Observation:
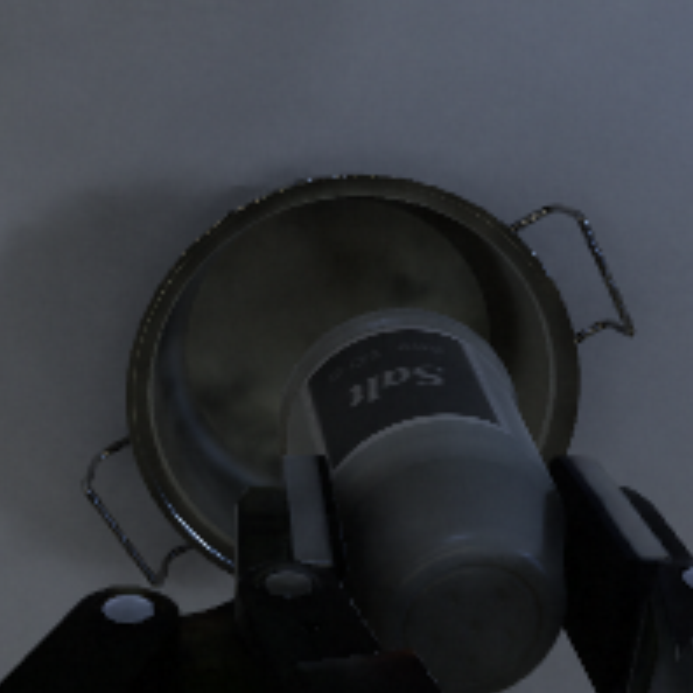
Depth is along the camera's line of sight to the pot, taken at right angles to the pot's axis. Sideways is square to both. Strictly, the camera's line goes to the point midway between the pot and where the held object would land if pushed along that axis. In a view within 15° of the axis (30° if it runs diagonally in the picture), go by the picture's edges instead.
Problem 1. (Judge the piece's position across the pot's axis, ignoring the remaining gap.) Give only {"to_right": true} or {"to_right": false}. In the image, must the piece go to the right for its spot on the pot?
{"to_right": false}
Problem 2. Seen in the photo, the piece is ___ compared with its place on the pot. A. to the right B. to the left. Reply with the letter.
A
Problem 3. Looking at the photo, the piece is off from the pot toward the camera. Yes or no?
Yes
